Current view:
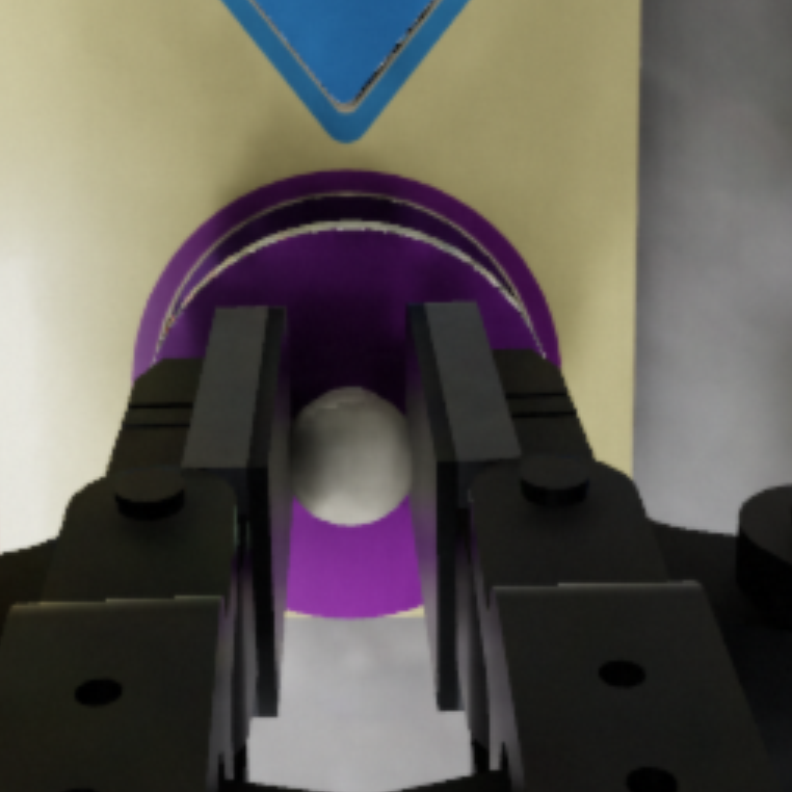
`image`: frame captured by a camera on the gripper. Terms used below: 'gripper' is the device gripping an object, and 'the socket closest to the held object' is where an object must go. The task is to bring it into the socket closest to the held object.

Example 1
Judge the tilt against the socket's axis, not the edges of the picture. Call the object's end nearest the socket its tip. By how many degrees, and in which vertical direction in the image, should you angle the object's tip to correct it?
5° down
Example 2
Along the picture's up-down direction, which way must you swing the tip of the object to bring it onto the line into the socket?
Downward
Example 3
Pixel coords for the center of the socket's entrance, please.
(347, 383)
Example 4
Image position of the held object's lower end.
(350, 418)
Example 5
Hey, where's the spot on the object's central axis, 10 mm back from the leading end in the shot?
(350, 454)
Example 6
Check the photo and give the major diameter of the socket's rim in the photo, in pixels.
380
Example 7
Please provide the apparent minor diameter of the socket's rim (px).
365
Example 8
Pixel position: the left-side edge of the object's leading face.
(145, 419)
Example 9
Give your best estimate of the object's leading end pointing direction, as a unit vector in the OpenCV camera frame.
[-0.02, -0.22, 0.98]
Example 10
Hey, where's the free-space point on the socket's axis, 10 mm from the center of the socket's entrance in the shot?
(347, 405)
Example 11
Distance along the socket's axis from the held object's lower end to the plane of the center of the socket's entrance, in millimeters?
Can't tell exactly when looking along the axis: roughly 6 to 26 mm. A look from the side would settle it.
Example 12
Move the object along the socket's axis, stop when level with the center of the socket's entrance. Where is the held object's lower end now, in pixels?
(350, 380)
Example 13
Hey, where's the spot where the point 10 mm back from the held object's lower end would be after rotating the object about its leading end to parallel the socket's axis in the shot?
(349, 445)
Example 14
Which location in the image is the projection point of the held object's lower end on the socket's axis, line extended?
(346, 421)
